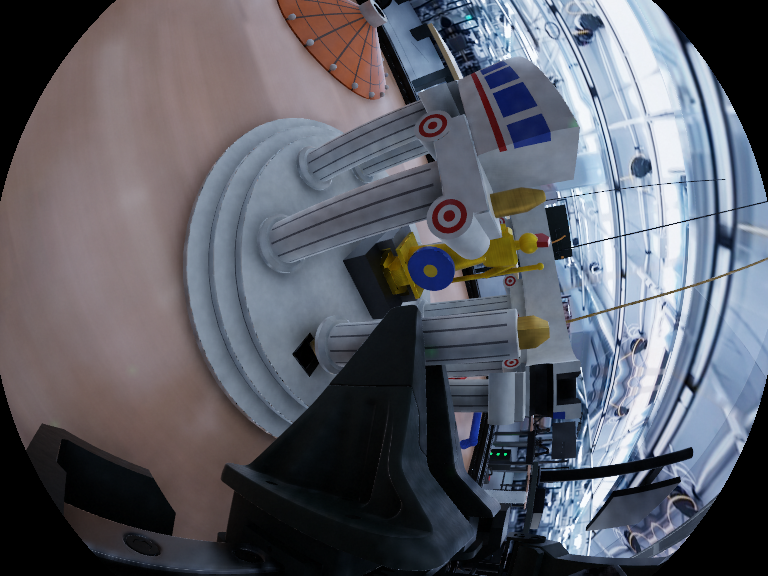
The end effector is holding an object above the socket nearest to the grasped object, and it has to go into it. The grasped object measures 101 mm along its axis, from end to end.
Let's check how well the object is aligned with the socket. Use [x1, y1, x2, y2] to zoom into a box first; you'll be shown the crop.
[270, 290, 380, 400]
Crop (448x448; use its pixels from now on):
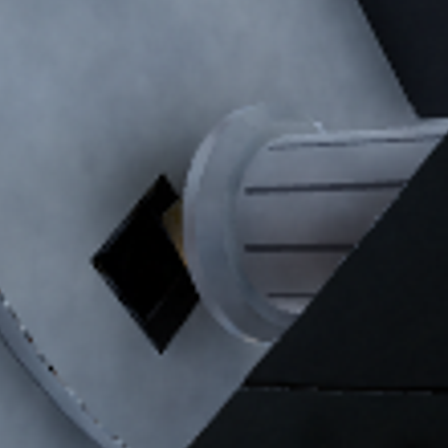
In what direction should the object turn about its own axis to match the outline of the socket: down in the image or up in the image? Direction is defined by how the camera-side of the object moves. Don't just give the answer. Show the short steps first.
Across its leading end, its midline runs from (175, 196) to (203, 253)
Matched to the socket, that would run from (172, 199) to (206, 250)
So it's rolled about 9° up in the image
=> down
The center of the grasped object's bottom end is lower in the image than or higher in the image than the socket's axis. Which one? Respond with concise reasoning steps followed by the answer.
Leading end at (189, 225), socket at (161, 263)
Gap along the axis ≈ 0.5 mm
Pushed straight in, it lands at (186, 225)
Its miss has a component of 38.6 px up in the image
Scale that way ≈ 8.38 px/mm
Offset = 38.6 / 8.38 = 4.6 mm
=> higher
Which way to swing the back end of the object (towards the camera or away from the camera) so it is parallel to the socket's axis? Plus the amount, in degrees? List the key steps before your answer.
If it were straight, the object would be seen about 44° from end-on
It's seen about 44° from end-on
Its back end leans 44 - 44 = 0°
=> 0°
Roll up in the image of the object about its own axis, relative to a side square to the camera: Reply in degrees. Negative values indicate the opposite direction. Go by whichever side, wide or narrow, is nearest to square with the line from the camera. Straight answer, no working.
-34
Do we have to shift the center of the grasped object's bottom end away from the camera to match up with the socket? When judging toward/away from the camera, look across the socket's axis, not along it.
no
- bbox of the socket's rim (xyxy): [94, 177, 222, 349]
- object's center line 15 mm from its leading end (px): (282, 224)
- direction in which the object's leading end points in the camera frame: [-0.84, 0.14, 0.52]
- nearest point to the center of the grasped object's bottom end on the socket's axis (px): (164, 263)
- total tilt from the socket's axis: 0°
